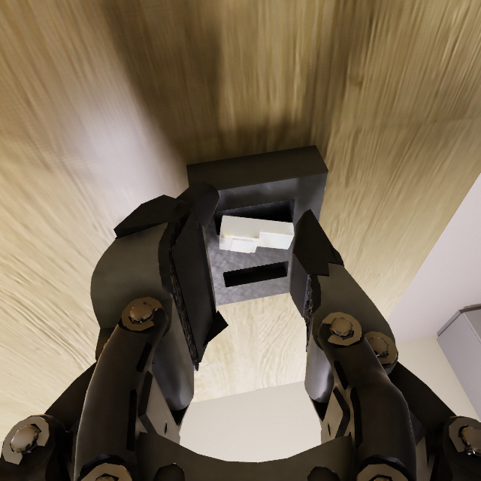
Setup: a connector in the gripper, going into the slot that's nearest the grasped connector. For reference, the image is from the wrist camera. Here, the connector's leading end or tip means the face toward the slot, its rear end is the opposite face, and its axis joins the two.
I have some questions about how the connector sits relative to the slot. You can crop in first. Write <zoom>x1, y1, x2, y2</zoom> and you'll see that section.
<zoom>170, 130, 350, 310</zoom>
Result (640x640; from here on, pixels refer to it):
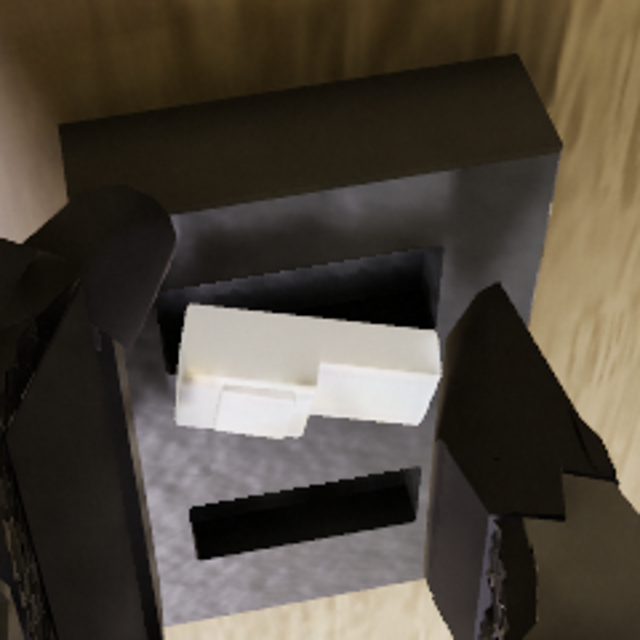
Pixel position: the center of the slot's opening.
x=301, y=312
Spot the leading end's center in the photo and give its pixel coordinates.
x=306, y=342
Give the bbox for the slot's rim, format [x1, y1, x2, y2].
[153, 244, 444, 375]
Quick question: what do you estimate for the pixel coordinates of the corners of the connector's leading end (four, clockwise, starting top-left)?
x=187, y=301, x=438, y=328, x=416, y=381, x=178, y=356
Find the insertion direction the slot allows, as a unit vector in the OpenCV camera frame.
[-0.18, -0.77, 0.61]
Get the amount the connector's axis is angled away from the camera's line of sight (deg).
50.3
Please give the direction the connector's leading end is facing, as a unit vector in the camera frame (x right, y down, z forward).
[0.01, -0.79, 0.61]
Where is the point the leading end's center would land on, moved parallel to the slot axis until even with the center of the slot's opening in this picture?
x=299, y=316
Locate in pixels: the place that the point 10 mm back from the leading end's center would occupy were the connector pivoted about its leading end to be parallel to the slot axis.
x=326, y=418
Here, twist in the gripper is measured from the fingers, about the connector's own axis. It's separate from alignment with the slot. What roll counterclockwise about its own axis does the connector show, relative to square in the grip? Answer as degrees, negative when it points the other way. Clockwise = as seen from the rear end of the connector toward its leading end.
-12.0
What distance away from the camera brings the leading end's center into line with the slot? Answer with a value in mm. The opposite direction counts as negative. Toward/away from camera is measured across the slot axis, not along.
-1
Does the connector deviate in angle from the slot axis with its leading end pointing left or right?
Right
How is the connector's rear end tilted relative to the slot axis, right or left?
Left
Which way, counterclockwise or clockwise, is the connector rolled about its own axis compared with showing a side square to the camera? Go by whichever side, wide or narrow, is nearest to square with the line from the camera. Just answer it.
Clockwise
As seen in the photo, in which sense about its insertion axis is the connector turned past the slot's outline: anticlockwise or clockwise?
clockwise
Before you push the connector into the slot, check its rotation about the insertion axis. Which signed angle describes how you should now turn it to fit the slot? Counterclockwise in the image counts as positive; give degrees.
+11.3°
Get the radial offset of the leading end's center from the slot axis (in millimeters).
1
